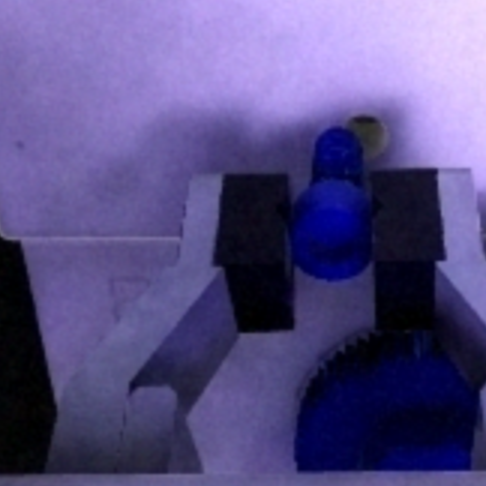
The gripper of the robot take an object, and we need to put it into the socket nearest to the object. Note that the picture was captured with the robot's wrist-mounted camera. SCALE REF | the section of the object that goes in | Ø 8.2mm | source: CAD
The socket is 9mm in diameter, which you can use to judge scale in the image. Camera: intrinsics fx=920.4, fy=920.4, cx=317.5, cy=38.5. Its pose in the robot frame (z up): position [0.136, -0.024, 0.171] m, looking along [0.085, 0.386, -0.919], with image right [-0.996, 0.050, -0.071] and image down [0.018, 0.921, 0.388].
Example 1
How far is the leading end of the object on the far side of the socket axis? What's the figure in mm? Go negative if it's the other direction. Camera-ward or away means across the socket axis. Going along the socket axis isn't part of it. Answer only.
-4.0
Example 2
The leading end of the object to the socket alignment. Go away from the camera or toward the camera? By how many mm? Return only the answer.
4.0 mm away
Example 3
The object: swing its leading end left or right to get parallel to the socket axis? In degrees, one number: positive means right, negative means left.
1.2
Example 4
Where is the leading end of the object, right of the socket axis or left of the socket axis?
left
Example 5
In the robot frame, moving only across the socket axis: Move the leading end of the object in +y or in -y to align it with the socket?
+y
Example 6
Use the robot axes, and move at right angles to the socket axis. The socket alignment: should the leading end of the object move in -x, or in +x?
-x
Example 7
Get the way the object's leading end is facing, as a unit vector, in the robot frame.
[0.02, 0.00, -1.00]
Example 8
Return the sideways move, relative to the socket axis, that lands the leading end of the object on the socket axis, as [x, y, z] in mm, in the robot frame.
[-3.9, 4.4, 0.0]
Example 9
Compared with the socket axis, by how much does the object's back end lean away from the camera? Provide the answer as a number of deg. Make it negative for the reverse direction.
-0.3
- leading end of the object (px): [338, 148]
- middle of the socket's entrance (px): [363, 137]
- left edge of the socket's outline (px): [339, 135]
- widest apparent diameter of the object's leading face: 48 px
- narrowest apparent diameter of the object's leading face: 41 px
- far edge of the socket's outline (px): [362, 159]
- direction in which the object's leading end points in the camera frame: [0.05, -0.39, 0.92]
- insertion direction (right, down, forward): [0.07, -0.39, 0.92]
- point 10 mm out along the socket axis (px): [362, 165]
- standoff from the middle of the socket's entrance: 11.5 mm
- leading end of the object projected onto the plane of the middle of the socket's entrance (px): [341, 117]
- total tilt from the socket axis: 1.3 degrees
